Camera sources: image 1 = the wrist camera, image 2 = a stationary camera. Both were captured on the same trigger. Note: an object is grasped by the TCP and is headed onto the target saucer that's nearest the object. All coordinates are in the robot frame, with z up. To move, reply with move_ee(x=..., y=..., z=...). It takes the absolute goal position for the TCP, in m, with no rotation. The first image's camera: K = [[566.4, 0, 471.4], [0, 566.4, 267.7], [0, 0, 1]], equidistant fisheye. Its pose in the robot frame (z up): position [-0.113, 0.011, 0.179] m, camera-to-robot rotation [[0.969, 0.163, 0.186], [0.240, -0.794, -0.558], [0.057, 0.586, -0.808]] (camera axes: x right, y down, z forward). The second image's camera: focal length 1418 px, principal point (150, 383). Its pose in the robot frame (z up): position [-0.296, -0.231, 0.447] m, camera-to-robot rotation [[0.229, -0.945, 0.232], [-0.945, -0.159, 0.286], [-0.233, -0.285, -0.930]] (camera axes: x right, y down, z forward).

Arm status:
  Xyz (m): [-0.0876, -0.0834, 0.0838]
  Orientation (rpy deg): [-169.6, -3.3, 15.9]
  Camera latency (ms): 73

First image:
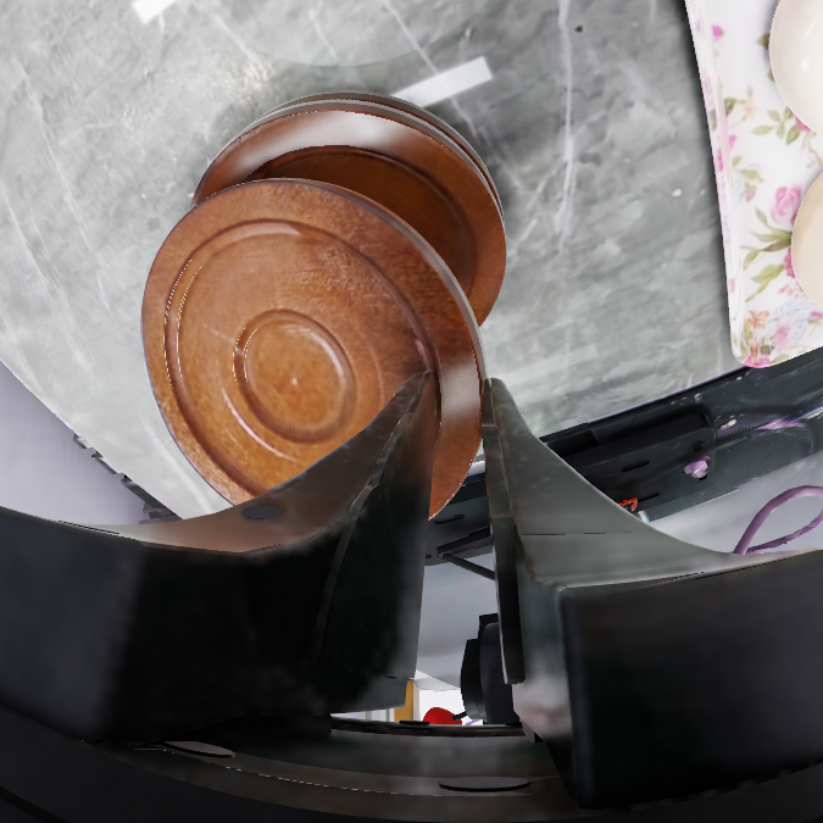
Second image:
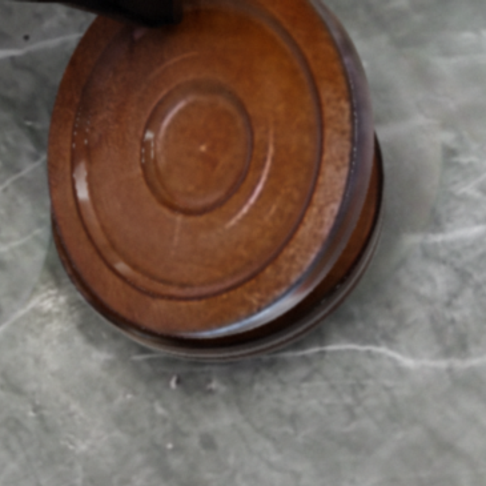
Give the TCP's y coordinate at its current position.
-0.0834

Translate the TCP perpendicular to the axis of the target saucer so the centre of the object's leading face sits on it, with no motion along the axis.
move_ee(x=-0.0820, y=-0.0741, z=0.0838)
